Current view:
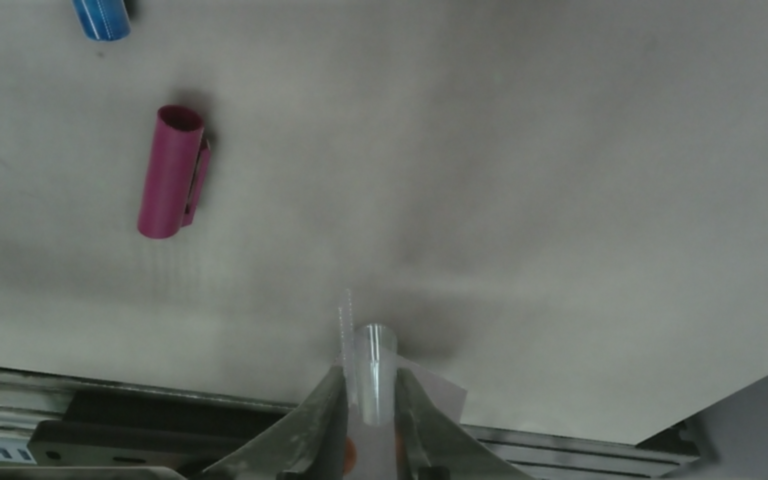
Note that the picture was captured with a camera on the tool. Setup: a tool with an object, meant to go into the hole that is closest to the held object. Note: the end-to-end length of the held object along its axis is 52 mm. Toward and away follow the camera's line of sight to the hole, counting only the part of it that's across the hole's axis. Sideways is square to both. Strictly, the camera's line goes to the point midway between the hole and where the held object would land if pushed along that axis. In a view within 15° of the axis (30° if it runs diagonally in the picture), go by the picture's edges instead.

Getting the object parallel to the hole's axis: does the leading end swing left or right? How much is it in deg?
Left, 15°
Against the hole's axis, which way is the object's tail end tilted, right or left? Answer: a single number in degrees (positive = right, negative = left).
-15
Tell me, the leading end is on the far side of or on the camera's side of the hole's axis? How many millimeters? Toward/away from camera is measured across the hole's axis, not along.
Far side, 7 mm
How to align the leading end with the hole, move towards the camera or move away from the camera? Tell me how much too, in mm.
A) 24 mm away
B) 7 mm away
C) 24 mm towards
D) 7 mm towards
D
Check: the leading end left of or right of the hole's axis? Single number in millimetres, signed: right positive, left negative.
5
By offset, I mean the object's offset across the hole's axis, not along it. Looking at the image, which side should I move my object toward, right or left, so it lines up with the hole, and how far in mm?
Left, 5 mm
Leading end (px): (371, 406)
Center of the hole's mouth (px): (331, 451)
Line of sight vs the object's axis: 27°
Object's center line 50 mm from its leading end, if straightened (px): (422, 318)
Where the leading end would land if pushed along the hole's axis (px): (352, 440)
